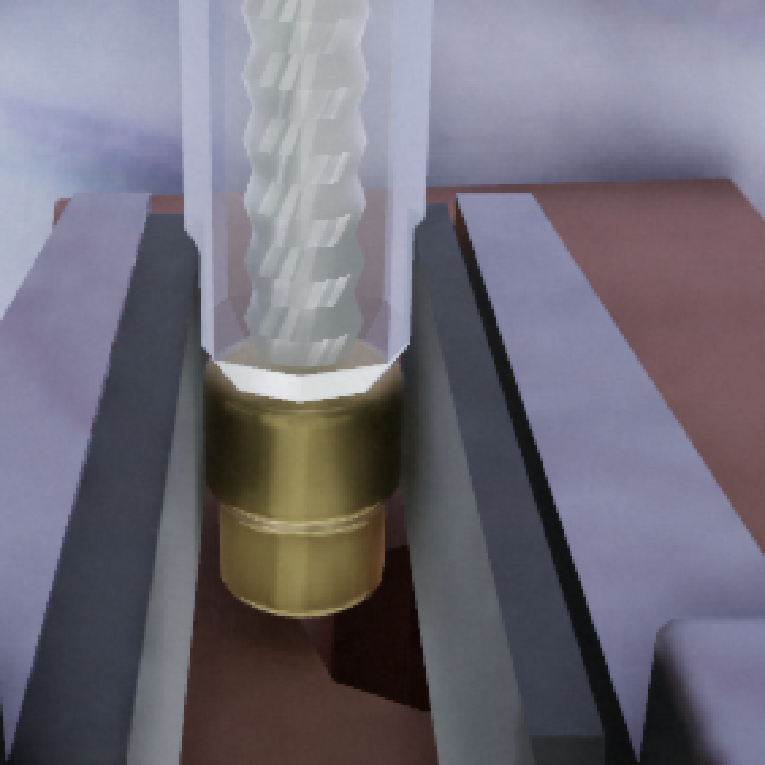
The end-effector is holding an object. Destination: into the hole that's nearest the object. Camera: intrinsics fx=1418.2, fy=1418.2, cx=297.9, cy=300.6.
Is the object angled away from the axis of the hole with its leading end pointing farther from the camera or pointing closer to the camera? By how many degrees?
9° closer

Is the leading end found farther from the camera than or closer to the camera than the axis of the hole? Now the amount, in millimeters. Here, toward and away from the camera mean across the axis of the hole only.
0.1 mm farther

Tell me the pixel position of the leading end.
[301, 582]

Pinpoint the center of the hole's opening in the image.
[419, 621]

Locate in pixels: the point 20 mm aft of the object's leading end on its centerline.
[303, 247]

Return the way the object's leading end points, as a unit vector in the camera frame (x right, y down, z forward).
[0.00, 0.93, 0.36]

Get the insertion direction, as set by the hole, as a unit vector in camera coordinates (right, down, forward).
[-0.01, 0.86, 0.50]

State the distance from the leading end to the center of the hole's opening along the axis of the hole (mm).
2.3

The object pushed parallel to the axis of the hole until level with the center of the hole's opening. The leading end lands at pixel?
[301, 613]

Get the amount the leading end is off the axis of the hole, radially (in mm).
6.7
